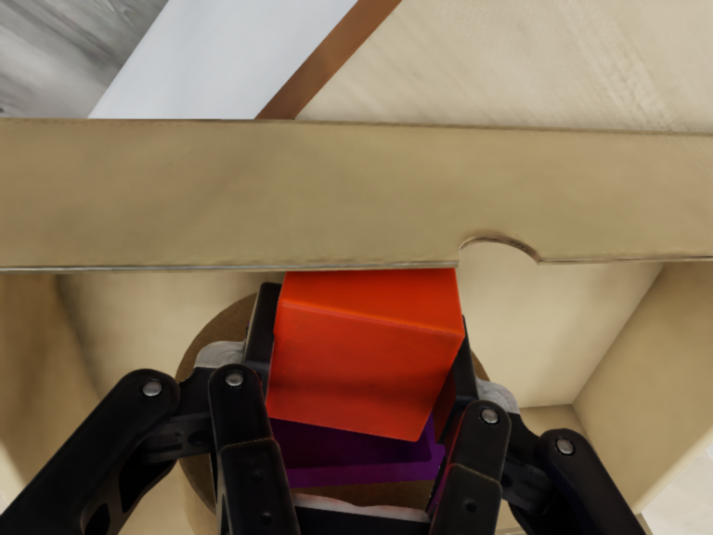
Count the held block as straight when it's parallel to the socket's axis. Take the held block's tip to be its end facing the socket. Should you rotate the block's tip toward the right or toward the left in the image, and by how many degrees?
Toward the right, 1.7°
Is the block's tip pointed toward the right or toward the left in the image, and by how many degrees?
Toward the left, 1.7°
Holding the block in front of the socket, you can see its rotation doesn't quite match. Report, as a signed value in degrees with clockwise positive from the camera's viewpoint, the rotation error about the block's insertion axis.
+11.8 degrees
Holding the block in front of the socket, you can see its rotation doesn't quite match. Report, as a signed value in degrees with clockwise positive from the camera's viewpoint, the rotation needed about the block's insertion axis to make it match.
-11.8 degrees
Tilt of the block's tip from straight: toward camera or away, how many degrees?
Toward, 5.2°
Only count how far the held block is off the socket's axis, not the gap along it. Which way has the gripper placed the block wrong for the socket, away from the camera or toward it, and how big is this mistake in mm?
Away from the camera, 5 mm.
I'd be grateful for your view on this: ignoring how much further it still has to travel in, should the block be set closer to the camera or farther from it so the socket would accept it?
closer
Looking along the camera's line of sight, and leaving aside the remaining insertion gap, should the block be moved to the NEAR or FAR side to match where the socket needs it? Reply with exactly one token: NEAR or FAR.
NEAR
